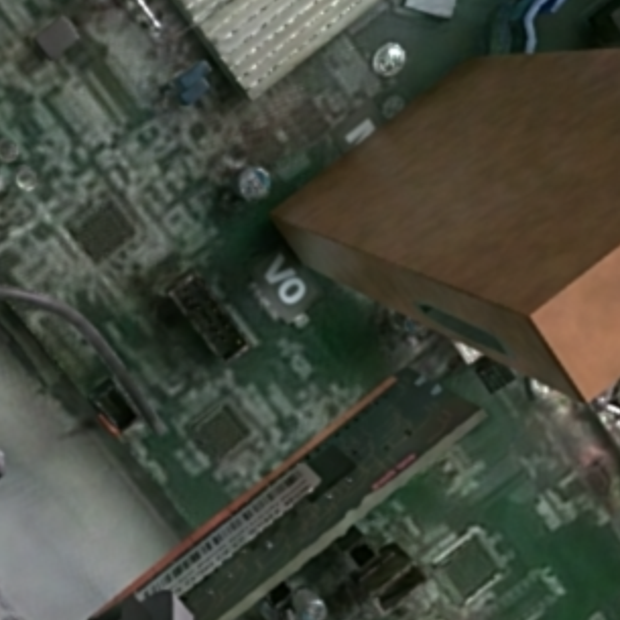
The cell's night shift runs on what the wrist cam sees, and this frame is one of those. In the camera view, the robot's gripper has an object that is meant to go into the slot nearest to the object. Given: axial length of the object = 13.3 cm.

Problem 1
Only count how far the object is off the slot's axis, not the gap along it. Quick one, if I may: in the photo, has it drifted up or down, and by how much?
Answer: Down, 6 mm
